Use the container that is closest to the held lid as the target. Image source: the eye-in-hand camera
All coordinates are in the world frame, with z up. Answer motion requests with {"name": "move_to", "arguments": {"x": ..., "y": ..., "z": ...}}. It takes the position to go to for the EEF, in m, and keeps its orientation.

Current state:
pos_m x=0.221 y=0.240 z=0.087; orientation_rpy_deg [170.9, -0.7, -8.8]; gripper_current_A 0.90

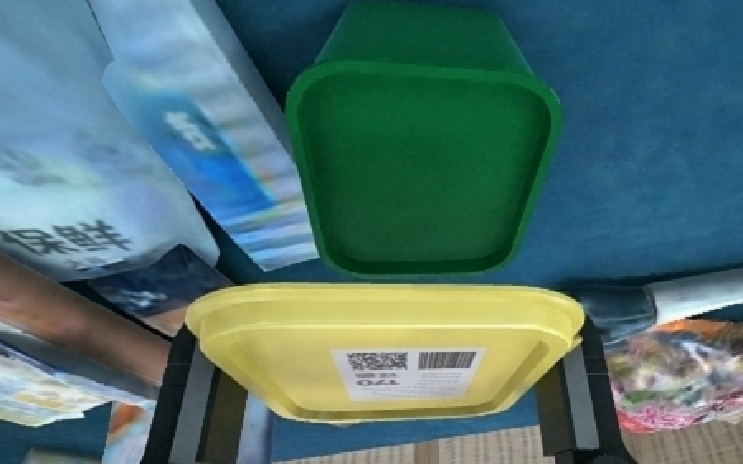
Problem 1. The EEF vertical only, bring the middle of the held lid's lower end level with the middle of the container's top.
{"name": "move_to", "arguments": {"x": 0.221, "y": 0.240, "z": 0.035}}
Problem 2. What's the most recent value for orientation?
[170.9, -0.7, -8.8]
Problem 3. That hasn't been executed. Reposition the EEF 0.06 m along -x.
{"name": "move_to", "arguments": {"x": 0.161, "y": 0.240, "z": 0.087}}
